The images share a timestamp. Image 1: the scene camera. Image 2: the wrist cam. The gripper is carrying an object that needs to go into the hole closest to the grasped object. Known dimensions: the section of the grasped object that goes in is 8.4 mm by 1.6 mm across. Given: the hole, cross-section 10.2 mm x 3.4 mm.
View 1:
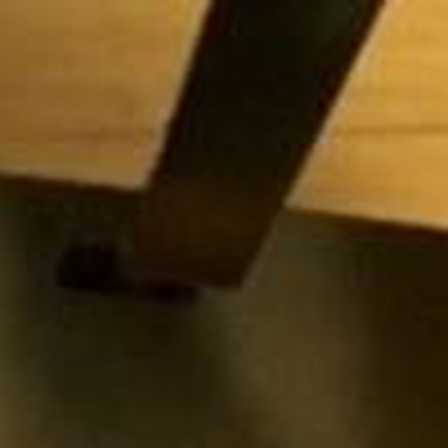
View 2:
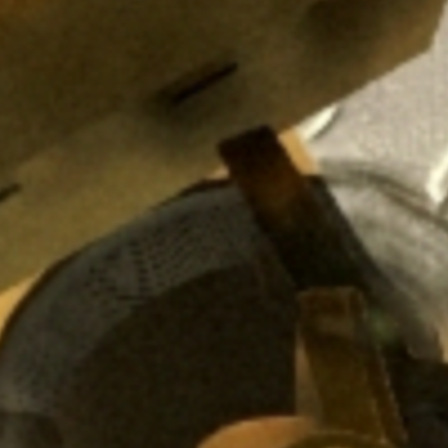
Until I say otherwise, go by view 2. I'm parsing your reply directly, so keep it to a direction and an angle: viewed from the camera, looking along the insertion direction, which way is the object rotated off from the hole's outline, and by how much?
clockwise 6°

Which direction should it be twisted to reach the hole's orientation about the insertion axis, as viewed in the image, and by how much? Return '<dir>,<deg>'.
counterclockwise,6

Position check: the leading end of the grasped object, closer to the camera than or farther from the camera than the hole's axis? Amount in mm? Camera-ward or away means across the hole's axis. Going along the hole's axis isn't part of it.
Farther, 2 mm

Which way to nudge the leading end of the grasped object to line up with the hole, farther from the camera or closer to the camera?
Closer

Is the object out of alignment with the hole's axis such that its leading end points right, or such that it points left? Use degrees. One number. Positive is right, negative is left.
2

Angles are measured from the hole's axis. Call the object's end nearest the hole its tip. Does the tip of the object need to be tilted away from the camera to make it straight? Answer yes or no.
no

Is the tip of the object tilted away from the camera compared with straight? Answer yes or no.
yes

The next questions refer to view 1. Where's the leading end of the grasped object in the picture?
(178, 274)

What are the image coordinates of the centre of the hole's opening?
(130, 273)

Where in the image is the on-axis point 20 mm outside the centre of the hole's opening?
(225, 181)

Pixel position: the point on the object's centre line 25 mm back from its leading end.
(273, 62)

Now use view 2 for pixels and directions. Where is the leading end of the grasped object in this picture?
(241, 133)

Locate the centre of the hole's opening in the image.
(204, 83)

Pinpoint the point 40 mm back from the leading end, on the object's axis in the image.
(397, 385)

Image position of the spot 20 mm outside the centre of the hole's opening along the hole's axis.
(287, 205)

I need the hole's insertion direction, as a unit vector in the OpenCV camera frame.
[-0.52, -0.78, 0.35]

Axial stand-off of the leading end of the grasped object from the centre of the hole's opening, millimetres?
8 mm

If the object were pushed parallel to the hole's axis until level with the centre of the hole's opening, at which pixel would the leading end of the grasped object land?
(209, 87)

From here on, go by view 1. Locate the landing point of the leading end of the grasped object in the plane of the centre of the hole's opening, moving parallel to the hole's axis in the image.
(142, 306)

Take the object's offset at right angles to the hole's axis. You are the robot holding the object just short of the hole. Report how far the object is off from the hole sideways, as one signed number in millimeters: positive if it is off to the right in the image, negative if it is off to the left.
+1 mm

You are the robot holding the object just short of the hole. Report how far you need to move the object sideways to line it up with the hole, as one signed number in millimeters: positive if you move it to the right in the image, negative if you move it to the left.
-1 mm
